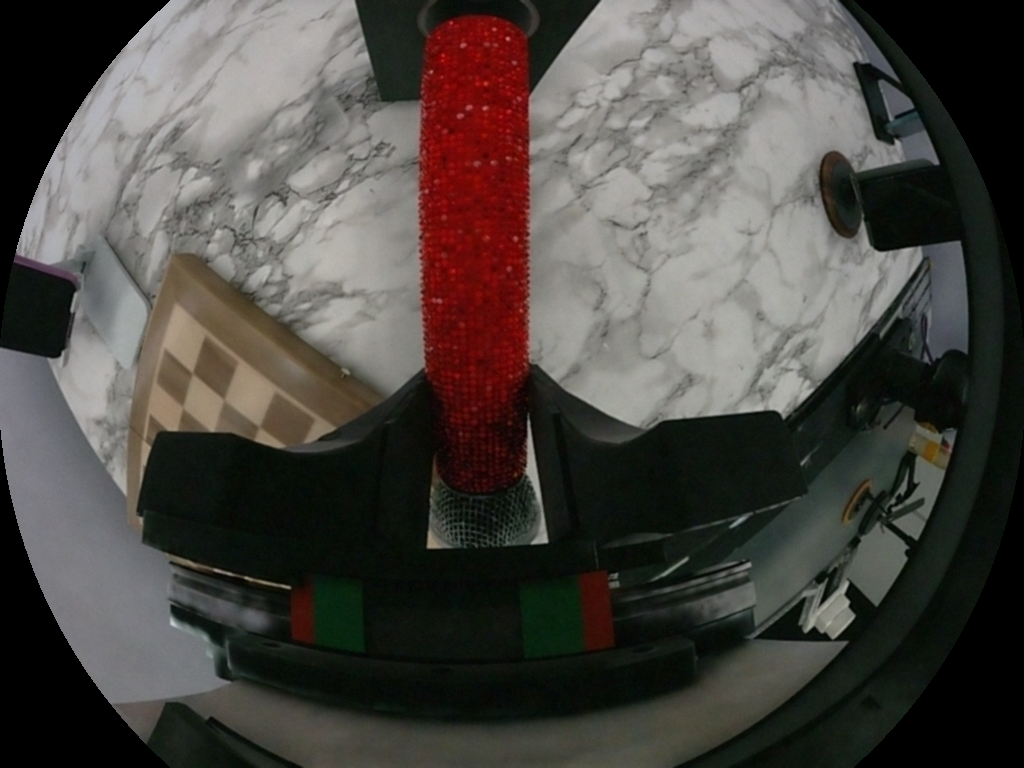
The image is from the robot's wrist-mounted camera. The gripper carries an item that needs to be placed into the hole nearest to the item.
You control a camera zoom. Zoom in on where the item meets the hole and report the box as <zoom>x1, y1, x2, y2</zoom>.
<zoom>240, 0, 750, 510</zoom>
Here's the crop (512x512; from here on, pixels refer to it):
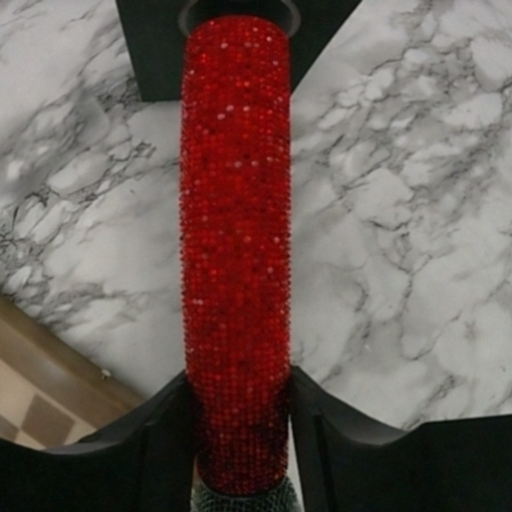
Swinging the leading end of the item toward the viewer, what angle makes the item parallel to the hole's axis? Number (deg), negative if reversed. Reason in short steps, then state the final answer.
Leading end at (237, 40)
50 mm back along its center line: (235, 146)
If it were straight, that would be at (234, 146)
The difference has a component of 0.7 px away from the viewer
At about 0.86 px/mm, that's 0.7 / 0.86 = 0.8 mm
Its back end leans asin(0.8 / 50) = 1° that way, so its leading end points toward the viewer
=> -1
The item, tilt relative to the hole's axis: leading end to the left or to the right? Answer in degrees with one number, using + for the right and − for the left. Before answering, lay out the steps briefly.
Leading end at (237, 40)
50 mm back along its center line: (235, 146)
If it were straight, that would be at (234, 146)
The difference has a component of 1.0 px to the right
At about 2.79 px/mm, that's 1.0 / 2.79 = 0.4 mm
Its back end leans asin(0.4 / 50) = 0° that way
=> 0
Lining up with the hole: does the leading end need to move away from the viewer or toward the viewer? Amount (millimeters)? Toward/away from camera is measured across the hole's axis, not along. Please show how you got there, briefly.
Leading end at (237, 40), hole at (239, 21)
Gap along the axis ≈ 9.0 mm
Pushed straight in, it lands at (238, 24)
Its miss has a component of 2.8 px away from the viewer
Scale that way ≈ 1.36 px/mm
Offset = 2.8 / 1.36 = 2.1 mm
=> 2.1 mm toward
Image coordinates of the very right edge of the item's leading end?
(286, 41)
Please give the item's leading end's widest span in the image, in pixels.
98
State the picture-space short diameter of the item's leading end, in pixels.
48
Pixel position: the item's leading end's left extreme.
(188, 42)
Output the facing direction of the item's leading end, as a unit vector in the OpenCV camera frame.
[0.00, -0.94, -0.34]
